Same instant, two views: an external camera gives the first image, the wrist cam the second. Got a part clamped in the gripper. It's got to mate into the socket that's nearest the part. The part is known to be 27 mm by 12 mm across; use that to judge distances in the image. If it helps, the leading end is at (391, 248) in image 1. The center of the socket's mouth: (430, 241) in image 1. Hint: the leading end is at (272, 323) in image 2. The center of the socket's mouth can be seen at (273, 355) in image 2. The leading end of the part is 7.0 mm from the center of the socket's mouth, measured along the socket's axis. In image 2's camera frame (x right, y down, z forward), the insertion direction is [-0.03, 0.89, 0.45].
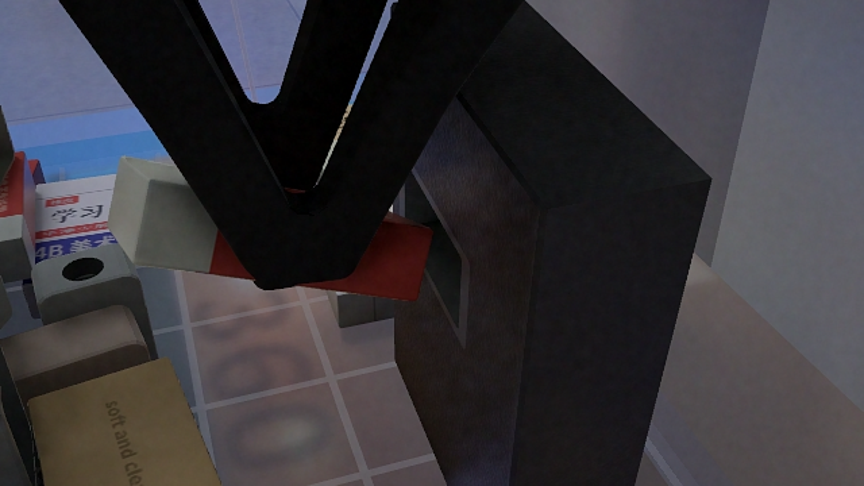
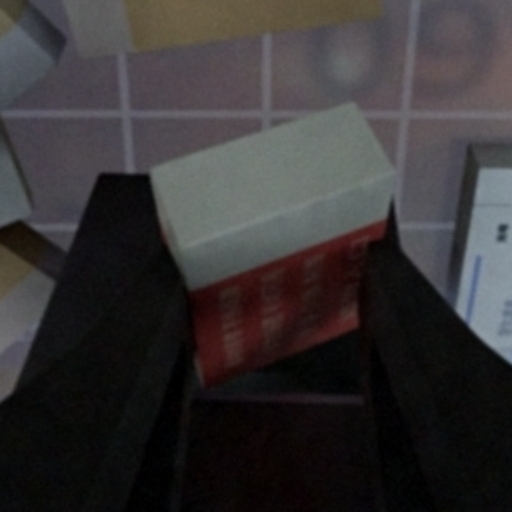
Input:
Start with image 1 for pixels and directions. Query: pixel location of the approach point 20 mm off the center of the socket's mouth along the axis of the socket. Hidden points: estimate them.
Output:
(316, 262)
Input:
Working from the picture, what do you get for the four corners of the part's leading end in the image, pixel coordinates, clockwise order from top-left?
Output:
(368, 201), (435, 229), (418, 303), (354, 265)
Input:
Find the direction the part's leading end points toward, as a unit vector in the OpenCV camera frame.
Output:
[0.86, 0.15, 0.48]
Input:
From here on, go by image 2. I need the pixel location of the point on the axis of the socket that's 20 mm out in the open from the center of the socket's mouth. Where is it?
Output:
(276, 257)
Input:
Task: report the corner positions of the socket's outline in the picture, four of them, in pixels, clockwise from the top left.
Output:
(186, 319), (364, 324), (370, 395), (173, 389)
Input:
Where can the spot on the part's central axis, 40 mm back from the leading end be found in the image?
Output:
(273, 187)
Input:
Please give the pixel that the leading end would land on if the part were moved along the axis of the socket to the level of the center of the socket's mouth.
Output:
(272, 356)
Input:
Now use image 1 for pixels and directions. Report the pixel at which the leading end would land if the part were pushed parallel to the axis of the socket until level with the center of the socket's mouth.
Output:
(430, 241)
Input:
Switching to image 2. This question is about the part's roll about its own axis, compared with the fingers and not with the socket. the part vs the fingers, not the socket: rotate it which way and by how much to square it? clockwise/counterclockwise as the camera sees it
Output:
clockwise, 22°
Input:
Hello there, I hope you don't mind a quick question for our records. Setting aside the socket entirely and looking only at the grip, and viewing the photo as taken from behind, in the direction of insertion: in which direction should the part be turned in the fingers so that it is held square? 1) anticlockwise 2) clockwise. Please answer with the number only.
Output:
2
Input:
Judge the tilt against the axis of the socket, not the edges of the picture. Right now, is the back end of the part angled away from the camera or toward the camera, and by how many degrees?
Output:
Toward the camera, 23 degrees
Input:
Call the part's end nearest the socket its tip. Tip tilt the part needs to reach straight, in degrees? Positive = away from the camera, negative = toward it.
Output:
-23°
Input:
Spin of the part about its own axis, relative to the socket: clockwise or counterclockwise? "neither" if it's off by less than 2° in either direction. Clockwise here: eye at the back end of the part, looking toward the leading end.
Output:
Counterclockwise
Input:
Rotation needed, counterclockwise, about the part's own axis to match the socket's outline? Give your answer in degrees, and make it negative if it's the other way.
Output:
-24
